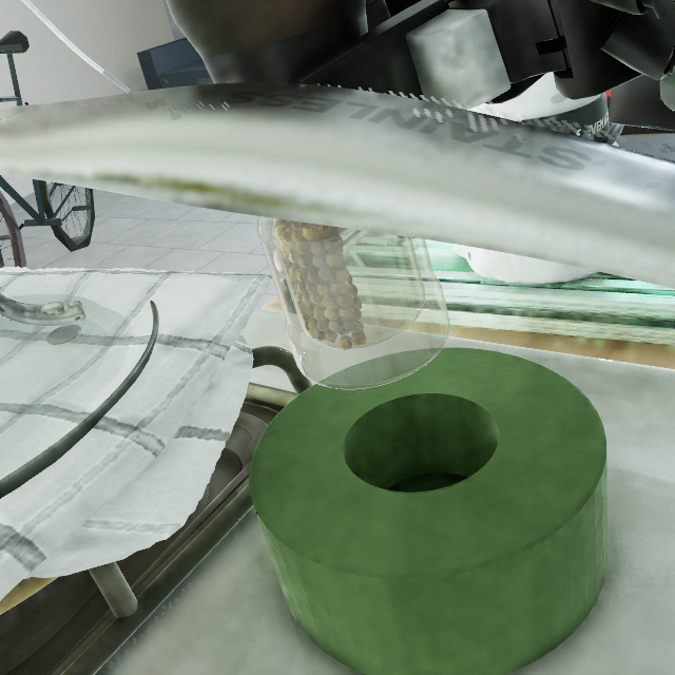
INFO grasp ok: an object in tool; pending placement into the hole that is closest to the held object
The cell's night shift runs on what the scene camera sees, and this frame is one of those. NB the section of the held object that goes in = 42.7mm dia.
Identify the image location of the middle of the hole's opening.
(419, 438)
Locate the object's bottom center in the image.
(373, 346)
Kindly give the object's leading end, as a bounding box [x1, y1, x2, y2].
[300, 307, 450, 393]
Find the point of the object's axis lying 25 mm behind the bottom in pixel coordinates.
(350, 264)
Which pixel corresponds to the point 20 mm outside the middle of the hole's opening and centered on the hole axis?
(408, 379)
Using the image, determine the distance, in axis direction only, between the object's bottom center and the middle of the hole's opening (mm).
28.4
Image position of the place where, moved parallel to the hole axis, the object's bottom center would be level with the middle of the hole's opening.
(390, 430)
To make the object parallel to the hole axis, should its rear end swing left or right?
Right
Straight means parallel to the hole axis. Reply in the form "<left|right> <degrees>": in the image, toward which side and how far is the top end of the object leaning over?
left 4.0
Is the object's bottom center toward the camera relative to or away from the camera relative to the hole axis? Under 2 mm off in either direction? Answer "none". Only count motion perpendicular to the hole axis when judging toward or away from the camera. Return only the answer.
Away
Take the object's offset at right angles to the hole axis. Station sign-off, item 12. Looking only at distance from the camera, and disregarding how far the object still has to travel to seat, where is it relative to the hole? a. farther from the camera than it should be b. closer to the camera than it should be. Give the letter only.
a
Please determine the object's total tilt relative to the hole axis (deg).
4.1
